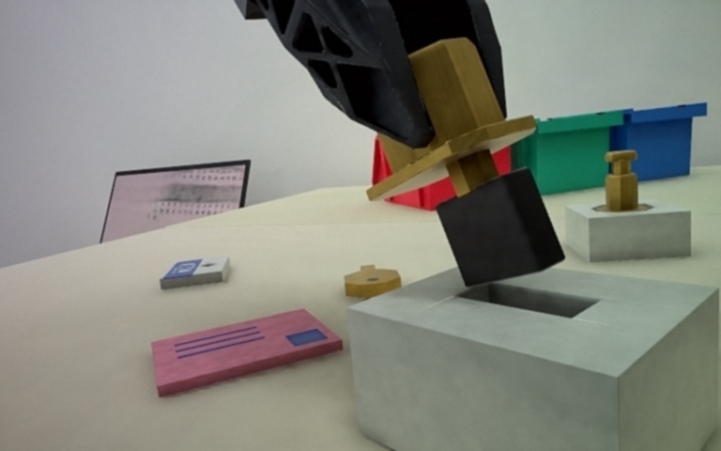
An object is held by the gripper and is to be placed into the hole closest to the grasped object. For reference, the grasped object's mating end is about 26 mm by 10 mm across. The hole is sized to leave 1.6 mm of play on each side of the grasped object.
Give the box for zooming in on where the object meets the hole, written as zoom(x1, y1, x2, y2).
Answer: zoom(321, 0, 721, 400)
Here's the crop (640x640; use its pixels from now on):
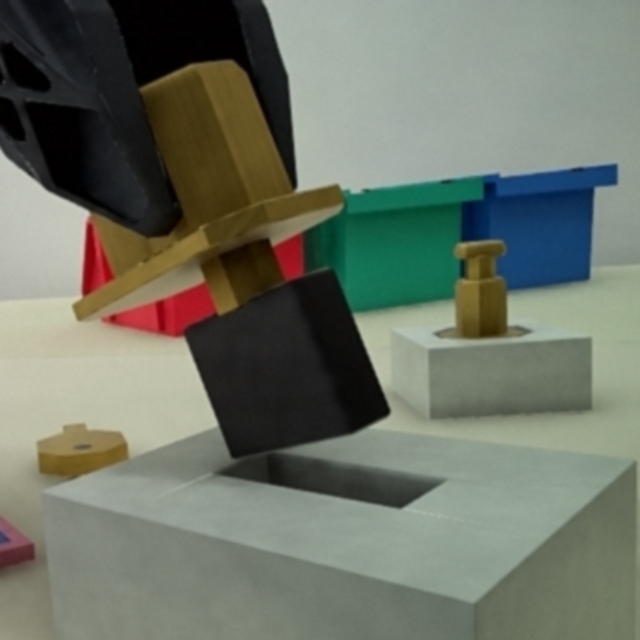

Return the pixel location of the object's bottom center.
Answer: (307, 440)

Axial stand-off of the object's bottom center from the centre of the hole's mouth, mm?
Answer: 5 mm

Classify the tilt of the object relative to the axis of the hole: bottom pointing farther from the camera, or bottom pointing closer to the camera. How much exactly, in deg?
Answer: 8° closer

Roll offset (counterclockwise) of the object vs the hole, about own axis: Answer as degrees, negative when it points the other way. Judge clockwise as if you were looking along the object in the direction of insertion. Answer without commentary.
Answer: -9

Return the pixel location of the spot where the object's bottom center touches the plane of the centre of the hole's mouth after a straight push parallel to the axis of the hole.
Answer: (309, 472)

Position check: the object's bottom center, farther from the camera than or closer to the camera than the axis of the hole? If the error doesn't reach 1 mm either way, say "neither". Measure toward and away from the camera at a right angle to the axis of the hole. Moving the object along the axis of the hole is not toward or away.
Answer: farther

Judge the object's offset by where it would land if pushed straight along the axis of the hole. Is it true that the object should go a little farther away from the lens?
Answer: No

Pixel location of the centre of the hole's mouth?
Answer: (324, 475)

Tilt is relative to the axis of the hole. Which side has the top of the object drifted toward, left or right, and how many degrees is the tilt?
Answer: Left, 18°

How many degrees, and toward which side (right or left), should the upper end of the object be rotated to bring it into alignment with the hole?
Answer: 18° to the right

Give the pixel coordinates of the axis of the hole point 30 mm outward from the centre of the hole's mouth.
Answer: (314, 275)

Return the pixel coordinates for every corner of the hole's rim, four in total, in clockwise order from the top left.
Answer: (214, 473), (265, 451), (446, 478), (399, 507)

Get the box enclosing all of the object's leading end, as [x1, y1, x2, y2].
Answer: [228, 414, 397, 462]

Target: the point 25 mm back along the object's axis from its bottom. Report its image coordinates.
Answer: (247, 286)

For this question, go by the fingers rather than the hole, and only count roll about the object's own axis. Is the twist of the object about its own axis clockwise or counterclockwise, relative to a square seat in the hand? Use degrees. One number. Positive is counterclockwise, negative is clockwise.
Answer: -1
